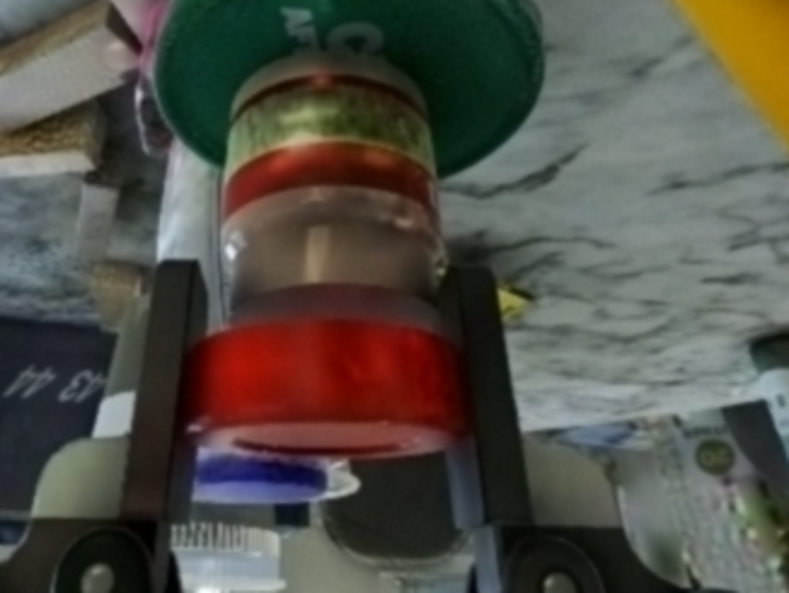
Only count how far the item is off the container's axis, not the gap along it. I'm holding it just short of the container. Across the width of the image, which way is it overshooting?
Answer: To the left.

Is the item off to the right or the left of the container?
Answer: It's off to the left.

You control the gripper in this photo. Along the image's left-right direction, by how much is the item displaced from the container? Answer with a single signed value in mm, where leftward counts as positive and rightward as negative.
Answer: +1.9 mm

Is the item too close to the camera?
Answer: Yes.

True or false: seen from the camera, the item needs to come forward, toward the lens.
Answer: False

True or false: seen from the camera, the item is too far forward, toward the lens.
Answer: True

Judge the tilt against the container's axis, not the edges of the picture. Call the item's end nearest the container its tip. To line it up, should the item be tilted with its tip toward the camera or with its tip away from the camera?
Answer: Tilt it 3.6° with its tip away from the camera.
